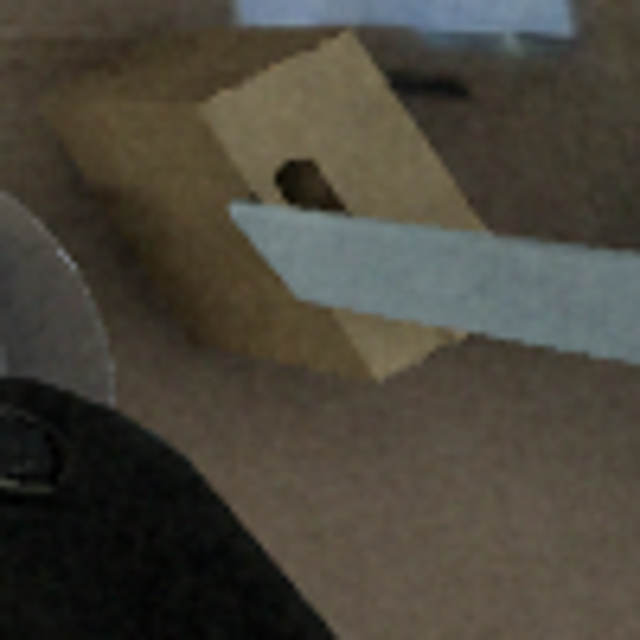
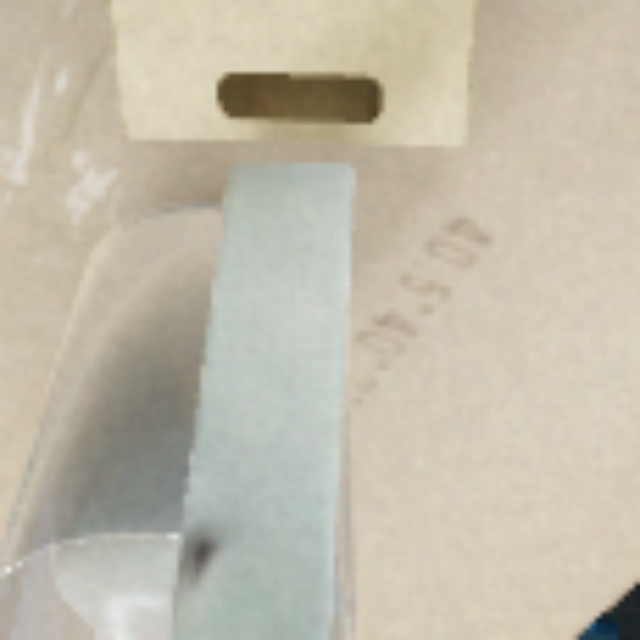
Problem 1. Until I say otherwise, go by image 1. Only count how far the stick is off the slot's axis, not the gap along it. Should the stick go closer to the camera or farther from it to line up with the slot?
Farther
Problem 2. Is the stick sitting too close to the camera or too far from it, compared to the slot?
Too close
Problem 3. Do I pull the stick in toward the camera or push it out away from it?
Push it out away from the camera, 12.4 mm.
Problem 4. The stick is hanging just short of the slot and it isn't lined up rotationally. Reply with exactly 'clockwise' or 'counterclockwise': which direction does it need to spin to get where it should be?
clockwise
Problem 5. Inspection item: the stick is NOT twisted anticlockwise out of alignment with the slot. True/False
False
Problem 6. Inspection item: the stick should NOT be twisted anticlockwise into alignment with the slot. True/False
True
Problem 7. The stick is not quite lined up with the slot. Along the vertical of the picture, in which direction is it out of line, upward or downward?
Downward
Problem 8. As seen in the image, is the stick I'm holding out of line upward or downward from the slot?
downward
